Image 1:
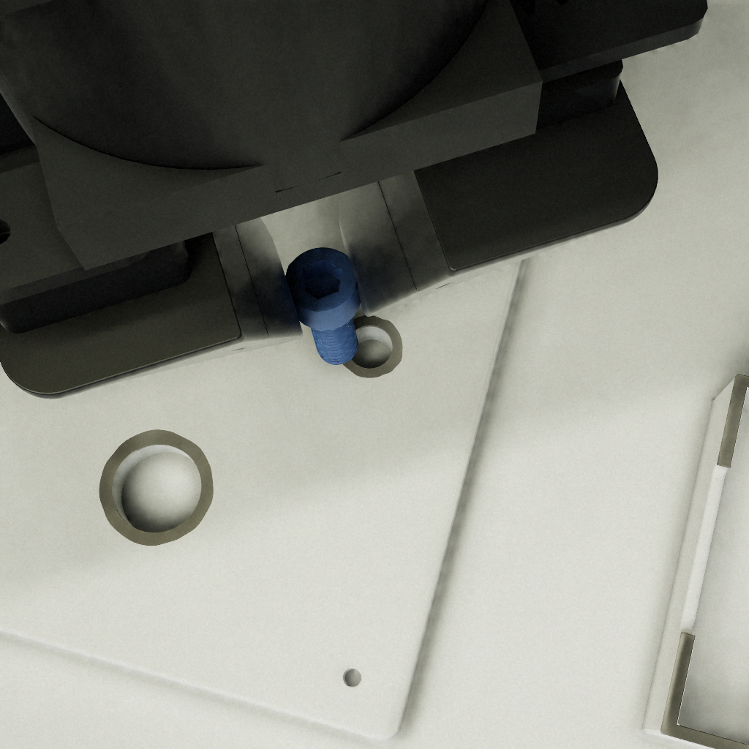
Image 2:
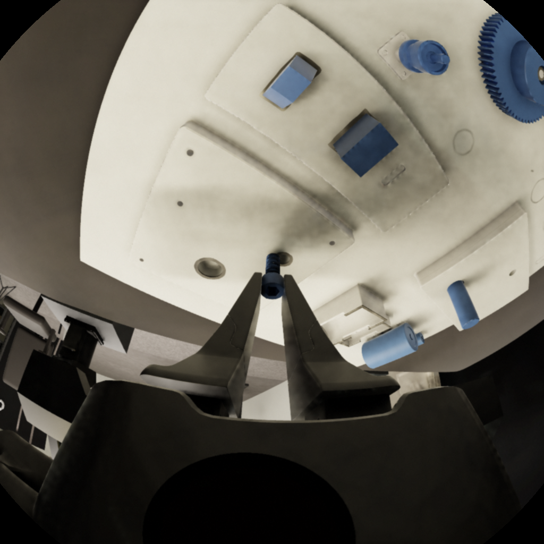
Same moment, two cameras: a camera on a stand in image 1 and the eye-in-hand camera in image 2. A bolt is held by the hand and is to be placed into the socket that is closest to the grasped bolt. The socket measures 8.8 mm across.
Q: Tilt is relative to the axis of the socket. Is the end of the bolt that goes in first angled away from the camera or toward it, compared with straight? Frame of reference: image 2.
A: away
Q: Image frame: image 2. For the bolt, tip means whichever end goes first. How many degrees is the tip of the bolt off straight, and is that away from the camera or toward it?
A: 8°, away from the camera
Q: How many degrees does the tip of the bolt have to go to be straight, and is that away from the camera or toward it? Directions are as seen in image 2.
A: 8°, toward the camera
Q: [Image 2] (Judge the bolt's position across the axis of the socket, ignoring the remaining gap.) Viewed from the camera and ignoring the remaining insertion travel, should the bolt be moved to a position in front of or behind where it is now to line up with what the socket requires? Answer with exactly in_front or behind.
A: behind
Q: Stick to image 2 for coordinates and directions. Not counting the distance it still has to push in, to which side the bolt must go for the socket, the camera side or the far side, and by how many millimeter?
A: To the far side, 2.3 mm.
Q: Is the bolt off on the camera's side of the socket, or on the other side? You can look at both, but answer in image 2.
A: the camera's side
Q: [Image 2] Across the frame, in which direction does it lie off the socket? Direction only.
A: left
